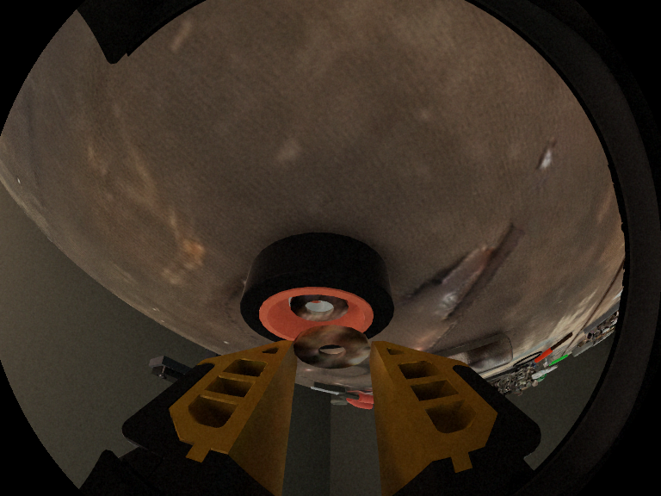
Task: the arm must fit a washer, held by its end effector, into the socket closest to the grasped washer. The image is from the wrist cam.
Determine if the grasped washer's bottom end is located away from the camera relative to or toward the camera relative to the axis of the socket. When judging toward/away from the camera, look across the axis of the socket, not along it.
Toward
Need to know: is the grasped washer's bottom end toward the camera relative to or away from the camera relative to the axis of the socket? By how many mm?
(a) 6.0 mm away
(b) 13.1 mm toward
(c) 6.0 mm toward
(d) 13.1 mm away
c
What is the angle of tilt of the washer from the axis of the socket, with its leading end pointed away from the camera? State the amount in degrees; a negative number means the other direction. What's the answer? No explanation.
11
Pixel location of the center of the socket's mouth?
(315, 322)
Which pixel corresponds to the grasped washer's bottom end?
(331, 347)
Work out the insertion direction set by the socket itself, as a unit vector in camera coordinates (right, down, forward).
[0.01, -0.70, 0.71]
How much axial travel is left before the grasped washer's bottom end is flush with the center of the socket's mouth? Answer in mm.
14.1 mm
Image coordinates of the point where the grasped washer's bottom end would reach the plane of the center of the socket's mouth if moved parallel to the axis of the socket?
(332, 316)
